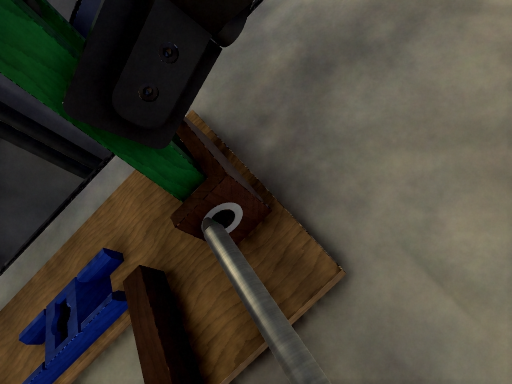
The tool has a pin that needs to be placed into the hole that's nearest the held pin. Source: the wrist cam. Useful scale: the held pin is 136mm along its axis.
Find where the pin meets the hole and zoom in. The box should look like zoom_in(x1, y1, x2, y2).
zoom_in(150, 190, 260, 300)
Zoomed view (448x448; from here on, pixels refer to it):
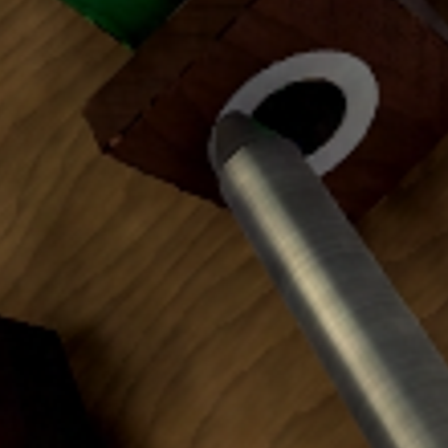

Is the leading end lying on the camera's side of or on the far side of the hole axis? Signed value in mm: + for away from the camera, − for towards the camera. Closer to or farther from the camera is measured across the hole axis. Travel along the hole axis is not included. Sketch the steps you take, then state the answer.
Leading end at (229, 122), hole at (295, 123)
Gap along the axis ≈ 1.6 mm
Pushed straight in, it lands at (223, 113)
Its miss has a component of 47.5 px towards the camera
Scale that way ≈ 5.92 px/mm
Offset = 47.5 / 5.92 = 8.0 mm
So: -8.0

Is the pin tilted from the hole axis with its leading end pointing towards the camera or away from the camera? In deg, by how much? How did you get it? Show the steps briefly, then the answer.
If it were straight, the pin would be seen about 48° from end-on
It's seen about 48° from end-on
Its tail end leans 48 - 48 = 0°
So: 0°

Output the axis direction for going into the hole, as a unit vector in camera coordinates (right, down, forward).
[-0.51, -0.57, 0.65]

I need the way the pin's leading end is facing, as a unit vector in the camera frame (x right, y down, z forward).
[-0.52, -0.56, 0.64]

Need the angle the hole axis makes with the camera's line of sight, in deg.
50

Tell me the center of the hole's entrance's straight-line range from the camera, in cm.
12.6 cm

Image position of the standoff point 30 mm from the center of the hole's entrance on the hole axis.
(427, 321)

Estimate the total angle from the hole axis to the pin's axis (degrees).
1
